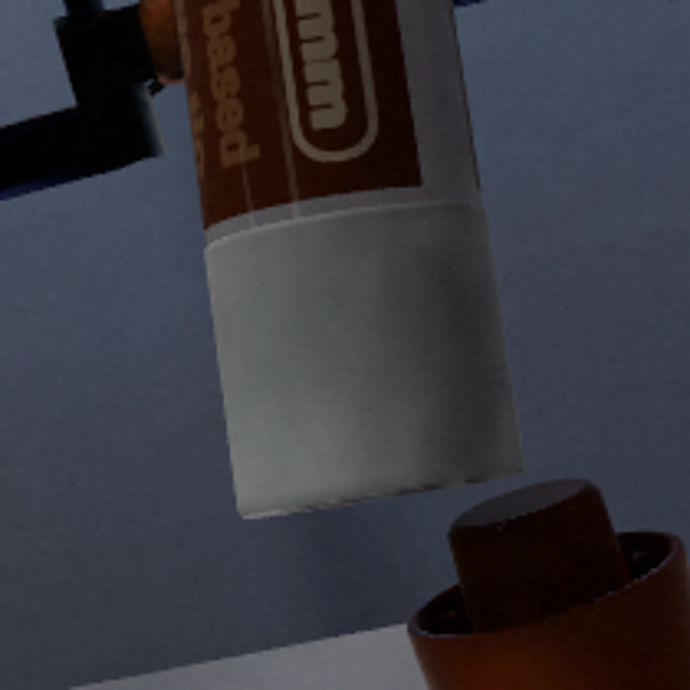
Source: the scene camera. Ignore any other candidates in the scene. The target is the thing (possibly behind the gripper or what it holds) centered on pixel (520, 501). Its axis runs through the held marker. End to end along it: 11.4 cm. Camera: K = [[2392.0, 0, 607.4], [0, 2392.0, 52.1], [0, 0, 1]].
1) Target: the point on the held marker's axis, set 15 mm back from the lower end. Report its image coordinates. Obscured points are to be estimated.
[349, 252]
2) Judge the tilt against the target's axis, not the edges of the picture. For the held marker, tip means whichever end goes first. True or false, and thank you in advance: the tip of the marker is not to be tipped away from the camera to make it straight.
False
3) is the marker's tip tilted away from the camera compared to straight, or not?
no
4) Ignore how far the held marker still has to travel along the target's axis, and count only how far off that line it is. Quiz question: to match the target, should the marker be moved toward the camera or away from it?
Away from it
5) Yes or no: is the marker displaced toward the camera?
Yes
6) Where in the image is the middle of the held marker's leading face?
[383, 496]
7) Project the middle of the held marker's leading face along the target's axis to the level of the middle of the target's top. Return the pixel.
[401, 553]
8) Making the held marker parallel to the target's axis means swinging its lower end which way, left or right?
Right
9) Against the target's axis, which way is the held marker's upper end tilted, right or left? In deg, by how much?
8.3° right
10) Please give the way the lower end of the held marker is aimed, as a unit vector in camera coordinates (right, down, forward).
[0.16, 0.97, -0.19]
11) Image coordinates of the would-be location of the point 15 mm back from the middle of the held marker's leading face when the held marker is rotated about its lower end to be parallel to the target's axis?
[313, 260]
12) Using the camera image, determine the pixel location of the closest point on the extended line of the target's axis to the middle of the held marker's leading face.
[504, 446]
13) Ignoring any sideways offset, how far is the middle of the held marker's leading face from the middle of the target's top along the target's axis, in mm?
3.7 mm
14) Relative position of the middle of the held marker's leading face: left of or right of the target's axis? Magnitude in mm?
7.9 mm left
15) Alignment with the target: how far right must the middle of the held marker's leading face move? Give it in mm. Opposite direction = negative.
+7.9
